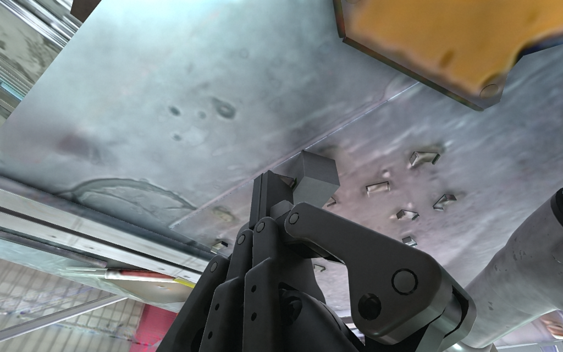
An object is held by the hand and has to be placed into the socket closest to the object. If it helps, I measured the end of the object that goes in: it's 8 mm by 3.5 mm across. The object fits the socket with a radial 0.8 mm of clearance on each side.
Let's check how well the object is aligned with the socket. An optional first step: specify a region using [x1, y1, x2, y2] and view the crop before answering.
[240, 130, 340, 230]
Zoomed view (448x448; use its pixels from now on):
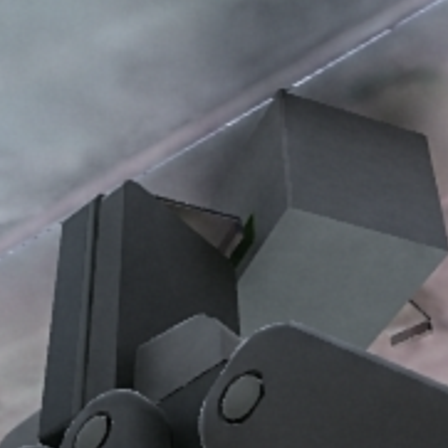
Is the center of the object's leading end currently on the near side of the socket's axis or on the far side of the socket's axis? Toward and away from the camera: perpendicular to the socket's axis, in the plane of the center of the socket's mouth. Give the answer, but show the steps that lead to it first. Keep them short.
Leading end at [230, 244], socket at [239, 247]
Gap along the axis ≈ 2.6 mm
Pushed straight in, it lands at [247, 248]
Its miss has a component of 8.1 px to the near side
Scale that way ≈ 2.31 px/mm
Offset = 8.1 / 2.31 = 3.5 mm
Final answer: near side
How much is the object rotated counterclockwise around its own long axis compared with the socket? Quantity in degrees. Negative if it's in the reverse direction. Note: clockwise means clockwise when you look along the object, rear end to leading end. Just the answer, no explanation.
+3
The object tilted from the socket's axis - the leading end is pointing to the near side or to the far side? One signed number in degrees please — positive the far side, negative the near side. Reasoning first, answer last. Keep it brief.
If it were straight, the object would be seen about 72° from end-on
It's seen about 67° from end-on
Its rear end leans 72 - 67 = 5° to the near side, so its leading end points to the far side
Final answer: +5
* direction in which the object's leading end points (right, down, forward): [0.90, 0.24, 0.35]
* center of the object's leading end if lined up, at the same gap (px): [222, 243]
